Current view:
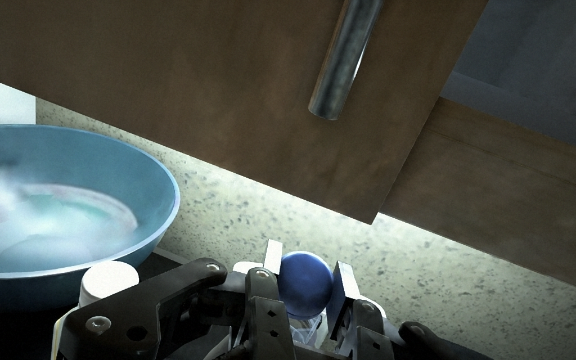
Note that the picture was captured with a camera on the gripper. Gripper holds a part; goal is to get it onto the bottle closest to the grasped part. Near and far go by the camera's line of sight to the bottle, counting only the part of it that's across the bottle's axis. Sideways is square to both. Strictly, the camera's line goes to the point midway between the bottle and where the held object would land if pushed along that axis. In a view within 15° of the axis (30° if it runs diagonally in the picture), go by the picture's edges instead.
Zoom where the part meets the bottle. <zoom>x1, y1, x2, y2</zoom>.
<zoom>230, 240, 350, 360</zoom>
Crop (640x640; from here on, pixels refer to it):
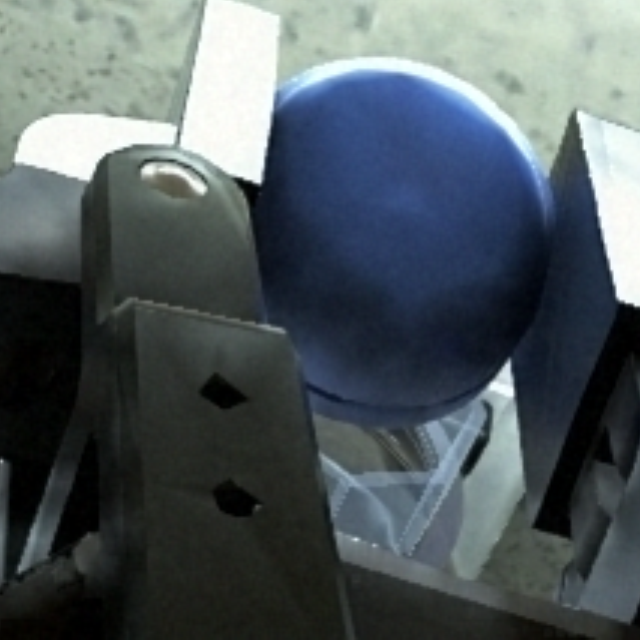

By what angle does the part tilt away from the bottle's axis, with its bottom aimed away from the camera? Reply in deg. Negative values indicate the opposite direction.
16

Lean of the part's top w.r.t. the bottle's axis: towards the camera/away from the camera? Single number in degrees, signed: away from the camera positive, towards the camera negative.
-16

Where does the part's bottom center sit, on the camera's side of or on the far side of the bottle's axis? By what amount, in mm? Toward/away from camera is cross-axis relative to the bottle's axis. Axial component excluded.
far side, 0.1 mm

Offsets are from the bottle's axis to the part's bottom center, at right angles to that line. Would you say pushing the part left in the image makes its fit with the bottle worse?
Yes

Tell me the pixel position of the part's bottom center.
(365, 266)

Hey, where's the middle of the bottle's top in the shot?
(357, 372)

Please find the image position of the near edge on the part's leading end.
(297, 406)

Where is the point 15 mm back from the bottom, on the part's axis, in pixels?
(406, 183)

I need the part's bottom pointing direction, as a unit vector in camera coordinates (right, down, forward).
[-0.23, 0.71, 0.67]

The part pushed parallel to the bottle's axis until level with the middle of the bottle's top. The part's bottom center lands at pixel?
(325, 354)

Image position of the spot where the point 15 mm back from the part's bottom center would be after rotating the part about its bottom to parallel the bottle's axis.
(417, 152)

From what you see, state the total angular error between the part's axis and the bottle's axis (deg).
16 degrees
